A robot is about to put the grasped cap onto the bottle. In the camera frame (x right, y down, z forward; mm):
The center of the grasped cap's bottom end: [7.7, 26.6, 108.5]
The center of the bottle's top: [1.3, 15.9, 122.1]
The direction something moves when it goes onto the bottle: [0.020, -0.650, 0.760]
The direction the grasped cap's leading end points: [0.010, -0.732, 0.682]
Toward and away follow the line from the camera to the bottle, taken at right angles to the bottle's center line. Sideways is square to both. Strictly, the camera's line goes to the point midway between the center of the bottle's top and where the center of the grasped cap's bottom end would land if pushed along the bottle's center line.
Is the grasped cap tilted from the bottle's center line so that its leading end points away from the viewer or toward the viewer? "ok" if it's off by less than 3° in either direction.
Toward
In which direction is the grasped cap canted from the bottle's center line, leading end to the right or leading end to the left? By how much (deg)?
Left, 0.4°
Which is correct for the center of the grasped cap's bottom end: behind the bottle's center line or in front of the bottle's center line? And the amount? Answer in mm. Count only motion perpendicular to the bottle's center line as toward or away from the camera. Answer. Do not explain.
In front, 0.4 mm
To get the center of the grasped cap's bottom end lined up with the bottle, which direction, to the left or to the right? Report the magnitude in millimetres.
Left, 6.7 mm
